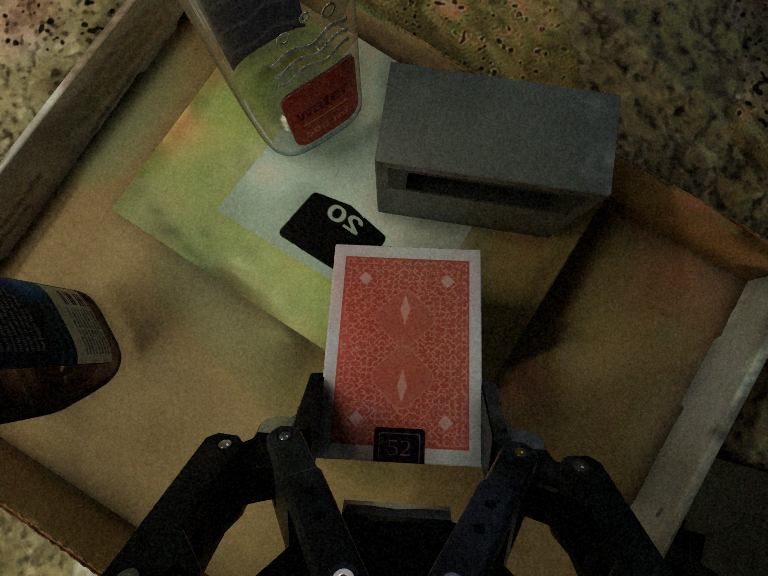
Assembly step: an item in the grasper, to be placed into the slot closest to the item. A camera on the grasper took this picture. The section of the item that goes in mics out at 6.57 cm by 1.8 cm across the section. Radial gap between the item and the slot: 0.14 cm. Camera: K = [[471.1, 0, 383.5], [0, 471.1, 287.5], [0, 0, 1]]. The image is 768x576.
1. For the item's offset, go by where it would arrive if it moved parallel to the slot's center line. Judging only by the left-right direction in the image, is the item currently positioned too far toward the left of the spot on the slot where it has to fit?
Yes
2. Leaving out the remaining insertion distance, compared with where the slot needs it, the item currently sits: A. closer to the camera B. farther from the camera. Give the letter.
B
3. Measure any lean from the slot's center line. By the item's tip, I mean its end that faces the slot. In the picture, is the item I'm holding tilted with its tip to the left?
Yes
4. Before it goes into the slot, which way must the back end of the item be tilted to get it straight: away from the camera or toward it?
The back end must be tilted 10.1° away from the camera.
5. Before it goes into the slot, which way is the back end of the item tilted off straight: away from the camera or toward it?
The back end is tilted 10.1° toward the camera.
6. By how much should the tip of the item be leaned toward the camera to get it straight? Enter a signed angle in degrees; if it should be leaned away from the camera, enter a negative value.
10.1°
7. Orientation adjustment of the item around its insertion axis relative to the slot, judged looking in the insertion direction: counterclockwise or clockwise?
clockwise
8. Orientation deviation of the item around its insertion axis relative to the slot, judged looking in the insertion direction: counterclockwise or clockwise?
counterclockwise
